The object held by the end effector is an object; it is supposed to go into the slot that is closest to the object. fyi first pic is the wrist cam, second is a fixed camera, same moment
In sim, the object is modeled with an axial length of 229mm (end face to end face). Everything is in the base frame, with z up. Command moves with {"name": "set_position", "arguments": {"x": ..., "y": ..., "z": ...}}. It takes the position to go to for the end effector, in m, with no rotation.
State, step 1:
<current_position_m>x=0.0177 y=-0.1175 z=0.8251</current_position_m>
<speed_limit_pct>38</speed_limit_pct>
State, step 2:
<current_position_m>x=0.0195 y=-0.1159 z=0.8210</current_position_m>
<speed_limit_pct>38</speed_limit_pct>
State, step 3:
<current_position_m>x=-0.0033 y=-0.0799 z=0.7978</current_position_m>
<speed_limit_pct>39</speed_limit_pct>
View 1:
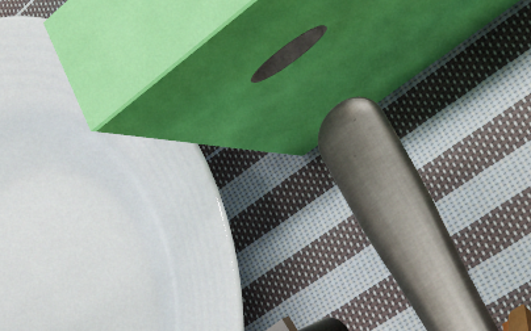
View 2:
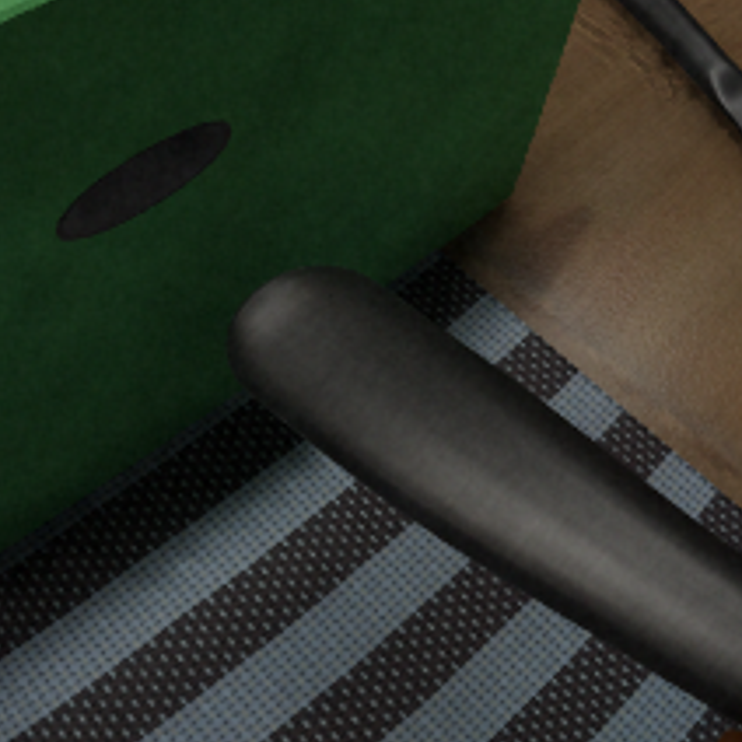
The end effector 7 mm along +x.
{"name": "set_position", "arguments": {"x": 0.0037, "y": -0.0799, "z": 0.7978}}
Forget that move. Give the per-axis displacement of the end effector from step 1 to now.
x=-0.0210 y=0.0376 z=-0.0273
